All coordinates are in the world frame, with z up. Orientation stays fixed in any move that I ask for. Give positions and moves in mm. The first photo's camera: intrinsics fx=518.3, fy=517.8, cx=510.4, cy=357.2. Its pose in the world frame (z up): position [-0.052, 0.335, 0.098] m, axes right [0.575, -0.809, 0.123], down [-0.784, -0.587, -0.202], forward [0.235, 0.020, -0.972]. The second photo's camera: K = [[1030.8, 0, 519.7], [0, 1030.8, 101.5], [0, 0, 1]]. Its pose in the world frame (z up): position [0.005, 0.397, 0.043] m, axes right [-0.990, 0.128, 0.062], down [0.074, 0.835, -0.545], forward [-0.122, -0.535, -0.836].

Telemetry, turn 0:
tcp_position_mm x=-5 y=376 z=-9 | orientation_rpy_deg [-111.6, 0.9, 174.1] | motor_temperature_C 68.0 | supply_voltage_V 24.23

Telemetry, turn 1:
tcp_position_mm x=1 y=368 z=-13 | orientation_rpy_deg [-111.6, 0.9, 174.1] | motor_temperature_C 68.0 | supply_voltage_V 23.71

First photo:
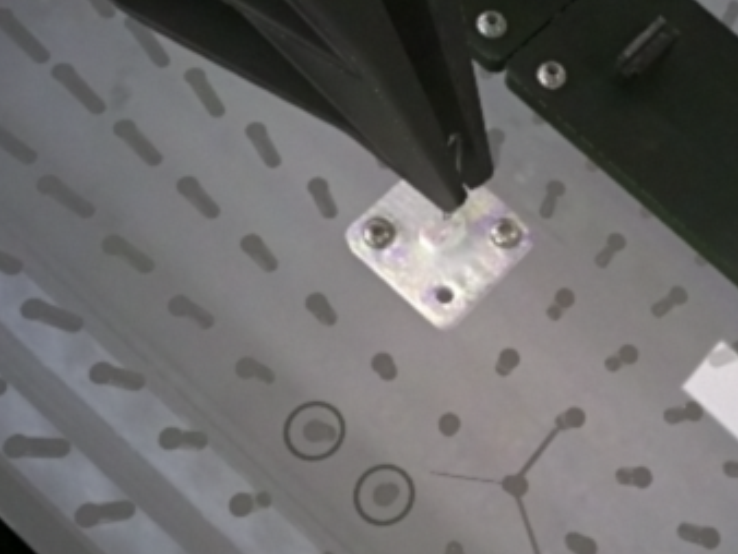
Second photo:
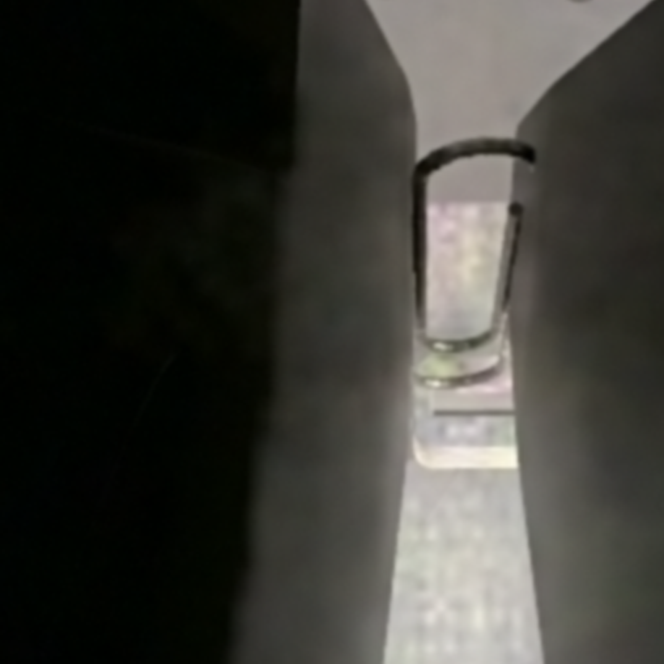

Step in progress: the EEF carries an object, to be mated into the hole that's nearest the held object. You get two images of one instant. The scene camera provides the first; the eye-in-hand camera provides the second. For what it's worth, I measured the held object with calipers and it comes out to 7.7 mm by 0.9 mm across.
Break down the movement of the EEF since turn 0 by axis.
x=6 y=-8 z=-4
